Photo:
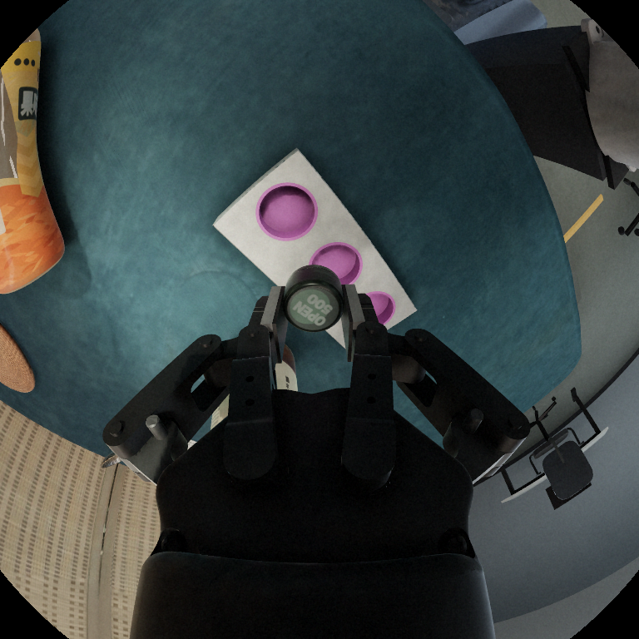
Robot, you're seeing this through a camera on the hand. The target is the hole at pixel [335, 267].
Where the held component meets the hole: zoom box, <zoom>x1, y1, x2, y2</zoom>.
<zoom>210, 140, 410, 340</zoom>
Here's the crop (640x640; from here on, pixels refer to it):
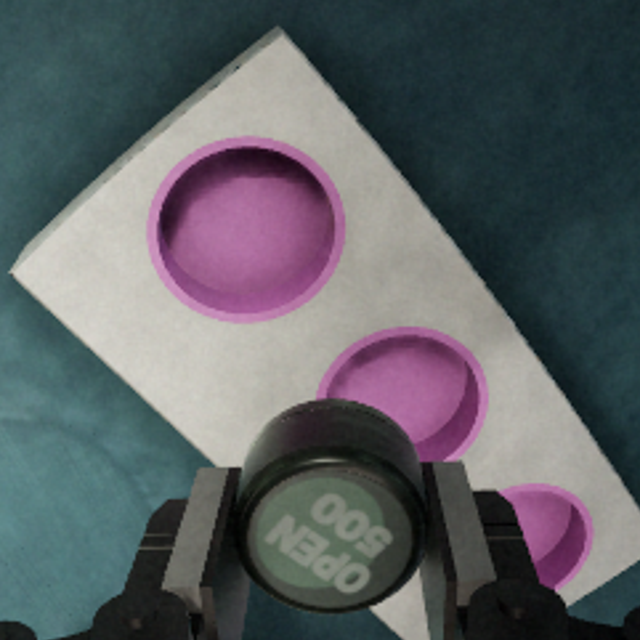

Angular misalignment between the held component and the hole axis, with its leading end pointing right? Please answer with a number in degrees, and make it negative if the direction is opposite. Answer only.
6

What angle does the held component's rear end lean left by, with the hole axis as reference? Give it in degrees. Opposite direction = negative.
6

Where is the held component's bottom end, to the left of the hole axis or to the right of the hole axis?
Left

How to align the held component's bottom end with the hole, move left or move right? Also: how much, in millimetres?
Right, 16.2 mm
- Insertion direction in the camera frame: [-0.13, -0.62, 0.78]
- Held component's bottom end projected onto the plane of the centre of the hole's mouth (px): [311, 384]
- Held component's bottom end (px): [332, 479]
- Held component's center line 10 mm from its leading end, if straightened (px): [339, 513]
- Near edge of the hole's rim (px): [383, 339]

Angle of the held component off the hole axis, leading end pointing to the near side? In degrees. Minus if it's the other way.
-5

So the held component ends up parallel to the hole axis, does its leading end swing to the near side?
Yes

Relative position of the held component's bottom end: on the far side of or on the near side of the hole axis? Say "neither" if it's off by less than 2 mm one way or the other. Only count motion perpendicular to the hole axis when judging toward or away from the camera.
Near side

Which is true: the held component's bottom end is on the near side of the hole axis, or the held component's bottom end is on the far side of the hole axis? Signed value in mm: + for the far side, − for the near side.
-11.2
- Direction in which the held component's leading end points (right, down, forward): [-0.01, -0.58, 0.82]
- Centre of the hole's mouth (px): [402, 408]
